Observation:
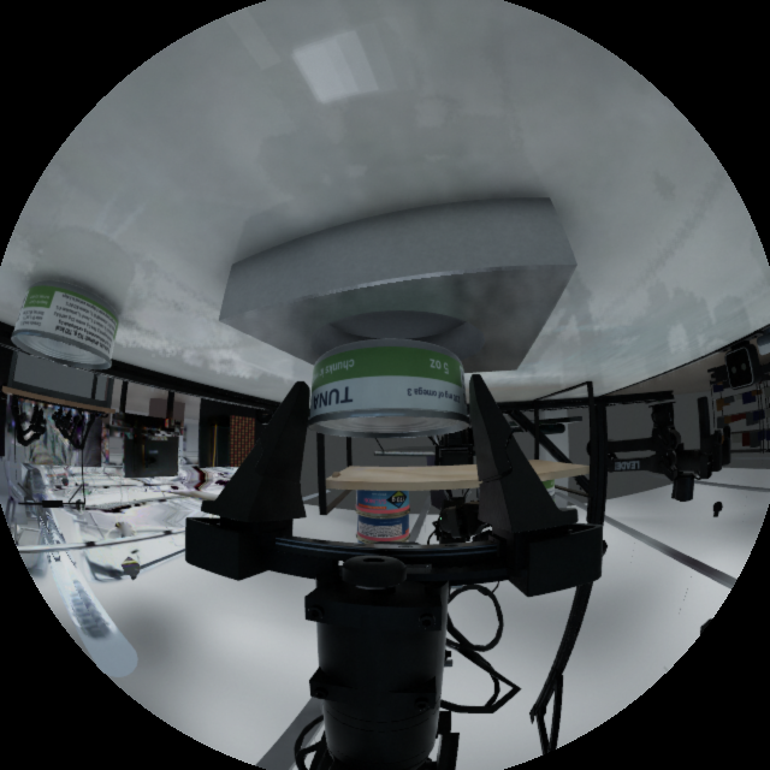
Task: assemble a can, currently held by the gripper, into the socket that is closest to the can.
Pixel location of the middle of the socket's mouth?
(397, 348)
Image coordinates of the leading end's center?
(388, 368)
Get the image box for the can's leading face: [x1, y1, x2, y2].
[316, 336, 459, 387]
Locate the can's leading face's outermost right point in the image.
(458, 367)
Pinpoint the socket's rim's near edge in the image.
(399, 310)
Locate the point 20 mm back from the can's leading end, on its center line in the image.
(388, 403)
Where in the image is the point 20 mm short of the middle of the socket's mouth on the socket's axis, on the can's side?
(397, 388)
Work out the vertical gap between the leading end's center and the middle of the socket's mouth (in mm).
4.6 mm
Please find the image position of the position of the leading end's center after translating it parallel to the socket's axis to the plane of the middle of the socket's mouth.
(388, 360)
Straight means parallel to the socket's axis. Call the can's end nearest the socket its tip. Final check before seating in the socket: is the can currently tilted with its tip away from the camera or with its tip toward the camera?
It is tilted with its tip 6° away from the camera.
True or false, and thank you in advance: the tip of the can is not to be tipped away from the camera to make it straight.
True
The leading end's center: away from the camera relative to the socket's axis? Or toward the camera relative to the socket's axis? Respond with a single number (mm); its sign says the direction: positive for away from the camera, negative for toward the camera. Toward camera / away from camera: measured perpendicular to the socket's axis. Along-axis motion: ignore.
21.0
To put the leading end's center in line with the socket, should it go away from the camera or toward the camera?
Toward
